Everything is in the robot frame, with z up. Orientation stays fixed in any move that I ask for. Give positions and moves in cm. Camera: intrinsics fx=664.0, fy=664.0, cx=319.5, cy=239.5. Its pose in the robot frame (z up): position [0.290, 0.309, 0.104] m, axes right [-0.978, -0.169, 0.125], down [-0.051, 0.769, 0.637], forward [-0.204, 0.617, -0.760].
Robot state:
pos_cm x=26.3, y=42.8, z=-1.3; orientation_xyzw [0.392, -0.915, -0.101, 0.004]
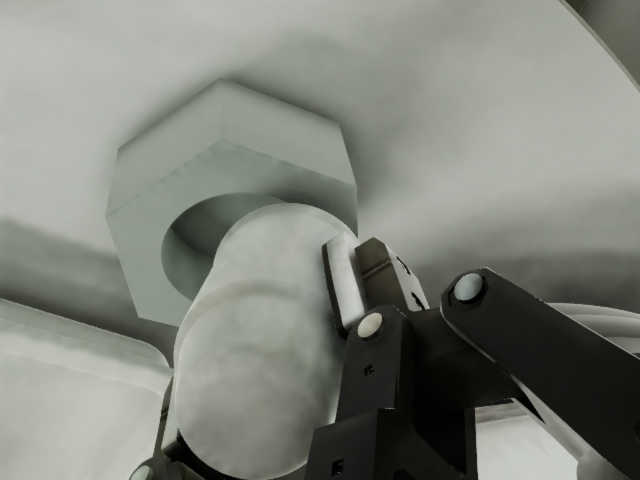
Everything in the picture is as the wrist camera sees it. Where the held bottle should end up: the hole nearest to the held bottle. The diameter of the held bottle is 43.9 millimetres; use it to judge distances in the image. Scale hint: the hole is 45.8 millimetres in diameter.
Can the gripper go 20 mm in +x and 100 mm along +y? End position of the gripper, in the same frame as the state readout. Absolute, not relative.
x=28.3, y=52.8, z=-1.3
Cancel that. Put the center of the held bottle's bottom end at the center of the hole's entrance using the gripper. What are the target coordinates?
x=27.6, y=43.0, z=-2.3
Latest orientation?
[0.392, -0.915, -0.101, 0.004]
